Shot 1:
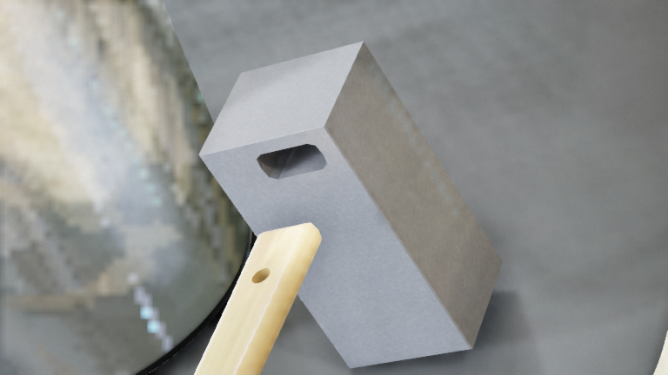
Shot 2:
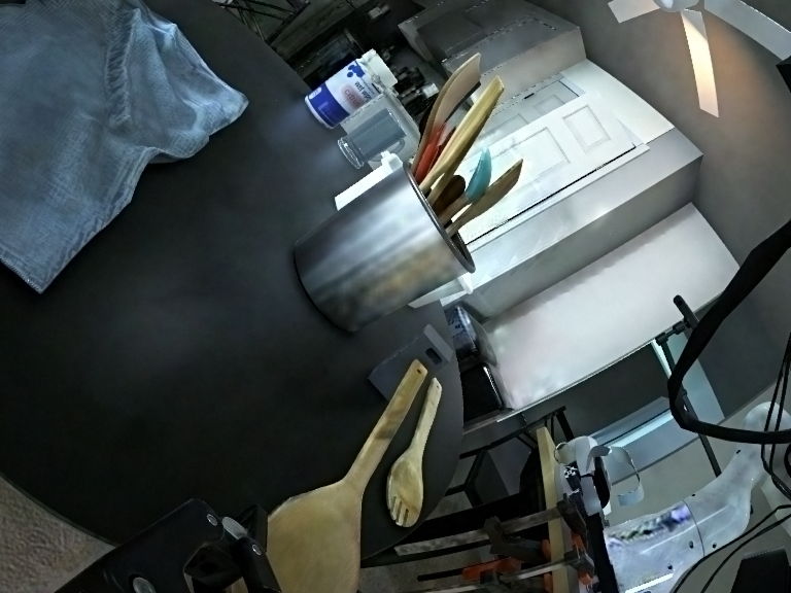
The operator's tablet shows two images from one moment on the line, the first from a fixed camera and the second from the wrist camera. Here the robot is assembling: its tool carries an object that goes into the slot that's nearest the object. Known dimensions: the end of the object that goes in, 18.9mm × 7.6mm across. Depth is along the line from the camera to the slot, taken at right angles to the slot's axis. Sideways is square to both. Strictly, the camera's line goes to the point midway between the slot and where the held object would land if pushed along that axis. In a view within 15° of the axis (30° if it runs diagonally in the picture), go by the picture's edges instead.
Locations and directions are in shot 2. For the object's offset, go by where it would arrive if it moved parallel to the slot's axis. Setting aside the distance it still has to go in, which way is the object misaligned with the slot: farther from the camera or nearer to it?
Farther

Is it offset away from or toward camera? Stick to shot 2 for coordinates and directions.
Away

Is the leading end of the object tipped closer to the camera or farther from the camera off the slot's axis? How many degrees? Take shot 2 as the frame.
1 degree farther

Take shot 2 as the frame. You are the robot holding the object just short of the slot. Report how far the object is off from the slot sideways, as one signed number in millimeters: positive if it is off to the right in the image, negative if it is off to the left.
-8.0 mm

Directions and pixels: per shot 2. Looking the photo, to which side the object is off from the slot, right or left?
Left

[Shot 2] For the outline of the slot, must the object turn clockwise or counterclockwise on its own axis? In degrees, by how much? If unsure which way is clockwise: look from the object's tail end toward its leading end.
0 degrees
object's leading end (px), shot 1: (291,233)
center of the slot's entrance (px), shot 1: (292,161)
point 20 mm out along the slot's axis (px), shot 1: (268,211)
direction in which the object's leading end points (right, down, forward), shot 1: [0.31, -0.67, 0.68]
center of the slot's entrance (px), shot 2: (433,356)
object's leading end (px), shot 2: (420,366)
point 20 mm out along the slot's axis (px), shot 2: (430,363)
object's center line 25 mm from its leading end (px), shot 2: (415,375)
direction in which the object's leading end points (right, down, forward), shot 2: [0.25, -0.18, 0.95]
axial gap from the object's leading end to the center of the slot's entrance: 0.0140 m
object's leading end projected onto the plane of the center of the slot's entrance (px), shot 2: (422,361)
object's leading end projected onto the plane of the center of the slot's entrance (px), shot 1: (307,198)
